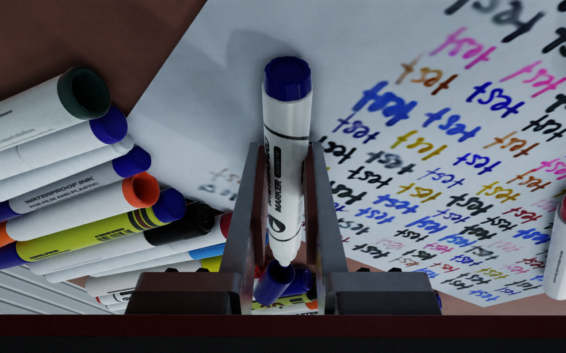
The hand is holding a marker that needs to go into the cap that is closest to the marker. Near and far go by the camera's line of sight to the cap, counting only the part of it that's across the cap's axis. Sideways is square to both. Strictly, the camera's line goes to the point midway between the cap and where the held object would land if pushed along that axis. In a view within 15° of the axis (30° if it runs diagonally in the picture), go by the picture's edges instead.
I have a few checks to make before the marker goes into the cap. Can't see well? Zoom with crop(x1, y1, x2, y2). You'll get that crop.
crop(220, 210, 320, 310)
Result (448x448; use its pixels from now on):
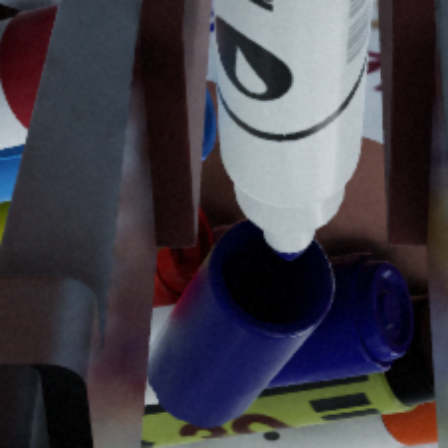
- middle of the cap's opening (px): (273, 273)
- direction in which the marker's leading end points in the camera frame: [0.00, 0.62, 0.79]
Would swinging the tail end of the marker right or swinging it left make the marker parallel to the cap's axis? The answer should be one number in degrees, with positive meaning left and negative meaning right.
-15
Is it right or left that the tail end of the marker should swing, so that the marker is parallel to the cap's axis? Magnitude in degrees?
right, 15 degrees
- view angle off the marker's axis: 26 degrees
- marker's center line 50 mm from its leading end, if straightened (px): (442, 47)
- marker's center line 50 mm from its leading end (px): (292, 35)
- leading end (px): (288, 255)
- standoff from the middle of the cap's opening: 5 mm
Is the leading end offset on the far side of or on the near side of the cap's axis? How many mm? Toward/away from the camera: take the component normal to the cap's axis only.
0 mm
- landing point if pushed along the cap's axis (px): (274, 273)
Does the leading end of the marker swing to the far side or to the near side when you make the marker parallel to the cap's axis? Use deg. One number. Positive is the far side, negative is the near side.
-10
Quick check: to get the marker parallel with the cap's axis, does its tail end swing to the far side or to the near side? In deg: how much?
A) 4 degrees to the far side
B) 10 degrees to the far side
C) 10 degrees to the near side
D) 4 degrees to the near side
B
